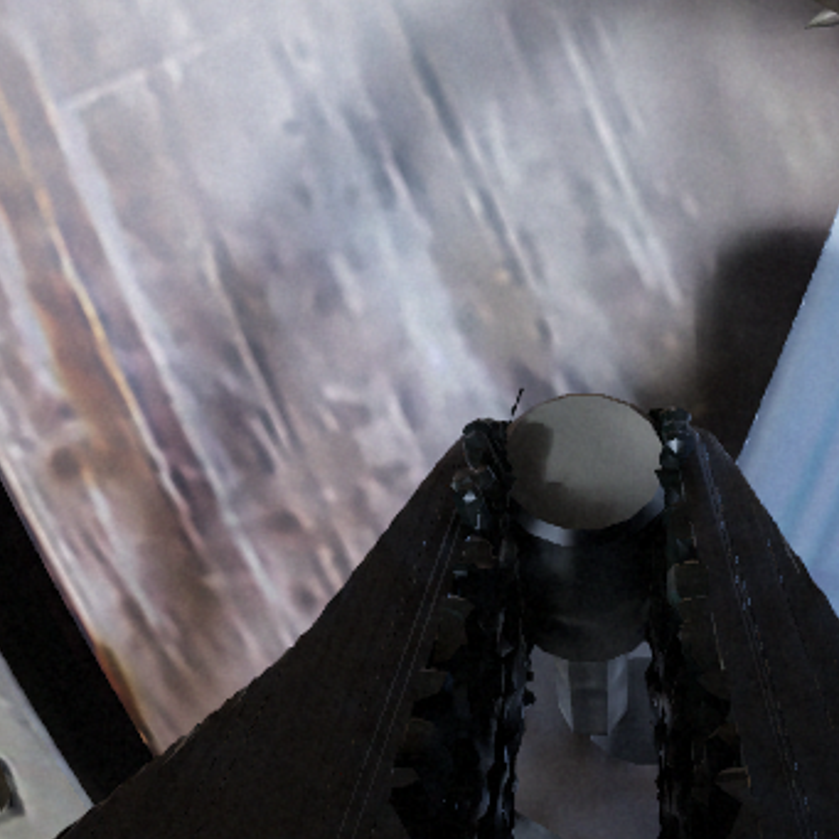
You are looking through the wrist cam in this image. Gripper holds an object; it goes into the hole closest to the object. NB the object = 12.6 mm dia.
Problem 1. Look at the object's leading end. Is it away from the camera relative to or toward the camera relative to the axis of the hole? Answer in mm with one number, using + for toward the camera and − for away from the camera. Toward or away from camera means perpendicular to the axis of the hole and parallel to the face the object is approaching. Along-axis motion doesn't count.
2.1
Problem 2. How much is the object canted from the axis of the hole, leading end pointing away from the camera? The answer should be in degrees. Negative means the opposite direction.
12
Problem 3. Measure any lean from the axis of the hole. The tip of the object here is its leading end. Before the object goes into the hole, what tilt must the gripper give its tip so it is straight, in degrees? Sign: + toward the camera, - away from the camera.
+12°
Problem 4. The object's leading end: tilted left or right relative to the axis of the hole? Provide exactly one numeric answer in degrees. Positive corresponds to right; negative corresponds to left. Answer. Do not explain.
0
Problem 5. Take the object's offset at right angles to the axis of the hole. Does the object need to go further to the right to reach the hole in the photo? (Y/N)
Y
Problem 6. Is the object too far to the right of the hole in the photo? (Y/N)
N
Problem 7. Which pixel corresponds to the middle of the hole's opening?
[649, 709]
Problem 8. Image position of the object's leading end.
[592, 711]
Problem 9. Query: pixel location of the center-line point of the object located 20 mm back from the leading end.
[589, 627]
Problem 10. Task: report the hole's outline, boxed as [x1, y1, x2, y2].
[582, 657, 716, 764]
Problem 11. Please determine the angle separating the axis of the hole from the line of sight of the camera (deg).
34
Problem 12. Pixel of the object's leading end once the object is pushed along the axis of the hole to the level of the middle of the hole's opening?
[593, 725]
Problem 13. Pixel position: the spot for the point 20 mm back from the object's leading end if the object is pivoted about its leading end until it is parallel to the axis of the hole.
[591, 586]
